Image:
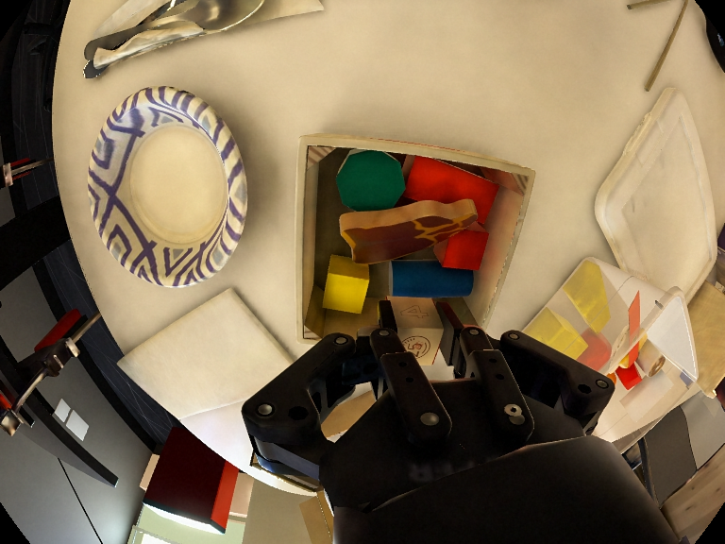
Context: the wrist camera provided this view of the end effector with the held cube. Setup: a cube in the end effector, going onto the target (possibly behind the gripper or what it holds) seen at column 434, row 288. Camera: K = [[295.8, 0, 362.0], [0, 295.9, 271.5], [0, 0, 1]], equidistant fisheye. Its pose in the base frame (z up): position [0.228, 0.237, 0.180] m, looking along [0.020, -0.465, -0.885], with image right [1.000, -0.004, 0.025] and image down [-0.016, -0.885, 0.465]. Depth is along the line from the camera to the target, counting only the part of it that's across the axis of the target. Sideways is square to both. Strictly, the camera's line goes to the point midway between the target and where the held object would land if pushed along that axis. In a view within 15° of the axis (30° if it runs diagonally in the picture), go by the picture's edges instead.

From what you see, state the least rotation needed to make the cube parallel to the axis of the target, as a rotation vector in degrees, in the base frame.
[-1, -1, 0]
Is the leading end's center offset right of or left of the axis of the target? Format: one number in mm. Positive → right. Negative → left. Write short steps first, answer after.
Leading end at [405, 315], target at [434, 288]
Gap along the axis ≈ 29.6 mm
Pushed straight on, it lands at [399, 290]
Its miss has a component of 34.2 px left
Scale that way ≈ 1.39 px/mm
Offset = 34.2 / 1.39 = 24.6 mm
Answer: -24.6
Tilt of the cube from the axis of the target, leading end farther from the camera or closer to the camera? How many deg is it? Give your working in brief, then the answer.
Leading end at [405, 315]
20 mm back along its center line: [410, 336]
If it were straight, that would be at [410, 335]
The difference has a component of 0.7 px farther from the camera
At about 1.3 px/mm, that's 0.7 / 1.3 = 0.5 mm
Its back end leans asin(0.5 / 20) = 1° that way, so its leading end points closer to the camera
Answer: closer, 1°
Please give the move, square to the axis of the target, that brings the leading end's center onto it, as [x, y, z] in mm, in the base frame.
[26.0, 1.1, 0.0]
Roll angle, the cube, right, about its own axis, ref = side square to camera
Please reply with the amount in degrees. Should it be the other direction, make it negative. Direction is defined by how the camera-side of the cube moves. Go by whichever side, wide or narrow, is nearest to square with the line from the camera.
+22
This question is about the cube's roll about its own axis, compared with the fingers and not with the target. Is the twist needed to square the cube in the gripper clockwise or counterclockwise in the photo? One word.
counterclockwise
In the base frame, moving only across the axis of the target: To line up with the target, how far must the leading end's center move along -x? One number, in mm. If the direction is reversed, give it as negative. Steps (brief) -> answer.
Move right ≈ 24.6 mm, along [0.93, 0.37, 0.00]
Move farther from the camera ≈ 8.5 mm, along [0.37, -0.93, 0.00]
x: 24.6 × 0.93 + 8.5 × 0.37 = 26.0 mm
Answer: -26.0
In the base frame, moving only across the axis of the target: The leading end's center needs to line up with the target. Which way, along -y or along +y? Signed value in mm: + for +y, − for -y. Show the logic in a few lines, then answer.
Move right ≈ 24.6 mm, along [0.93, 0.37, 0.00]
Move farther from the camera ≈ 8.5 mm, along [0.37, -0.93, 0.00]
y: 24.6 × 0.37 + 8.5 × -0.93 = 1.2 mm
Answer: +1.2
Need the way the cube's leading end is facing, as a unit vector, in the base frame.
[-0.01, 0.02, -1.00]
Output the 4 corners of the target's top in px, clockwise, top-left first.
[393, 282], [474, 281], [472, 293], [392, 296]
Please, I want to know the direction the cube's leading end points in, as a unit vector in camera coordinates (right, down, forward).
[-0.04, -0.49, 0.87]
